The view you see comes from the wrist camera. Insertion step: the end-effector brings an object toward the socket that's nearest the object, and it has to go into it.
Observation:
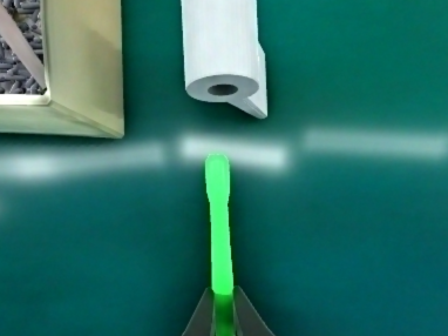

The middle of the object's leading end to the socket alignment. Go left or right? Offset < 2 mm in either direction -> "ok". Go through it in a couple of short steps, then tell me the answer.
Leading end at [216, 154], socket at [222, 90]
Gap along the axis ≈ 17.7 mm
Pushed straight in, it lands at [214, 105]
Its miss has a component of 9.0 px left
Scale that way ≈ 2.99 px/mm
Offset = 9.0 / 2.99 = 3.0 mm
Answer: right
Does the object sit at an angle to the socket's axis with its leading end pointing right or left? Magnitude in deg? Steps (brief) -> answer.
Leading end at [216, 154]
50 mm back along its center line: [222, 282]
If it were straight, that would be at [222, 291]
The difference has a component of 0.2 px left
At about 2.63 px/mm, that's 0.2 / 2.63 = 0.1 mm
Its back end leans asin(0.1 / 50) = 0° that way
Answer: 0°
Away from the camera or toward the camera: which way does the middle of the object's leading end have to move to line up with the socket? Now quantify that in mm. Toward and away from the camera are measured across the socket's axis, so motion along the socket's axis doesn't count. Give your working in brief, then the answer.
Leading end at [216, 154], socket at [222, 90]
Gap along the axis ≈ 17.7 mm
Pushed straight in, it lands at [214, 105]
Its miss has a component of 14.4 px away from the camera
Scale that way ≈ 1.04 px/mm
Offset = 14.4 / 1.04 = 13.8 mm
Answer: 13.8 mm toward
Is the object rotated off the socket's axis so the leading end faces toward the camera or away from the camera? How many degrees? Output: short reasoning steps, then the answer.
Leading end at [216, 154]
50 mm back along its center line: [222, 282]
If it were straight, that would be at [222, 291]
The difference has a component of 7.1 px away from the camera
At about 1.03 px/mm, that's 7.1 / 1.03 = 6.9 mm
Its back end leans asin(6.9 / 50) = 8° that way, so its leading end points toward the camera
Answer: 8° toward
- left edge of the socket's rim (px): [207, 90]
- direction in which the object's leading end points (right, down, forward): [-0.04, -0.99, -0.16]
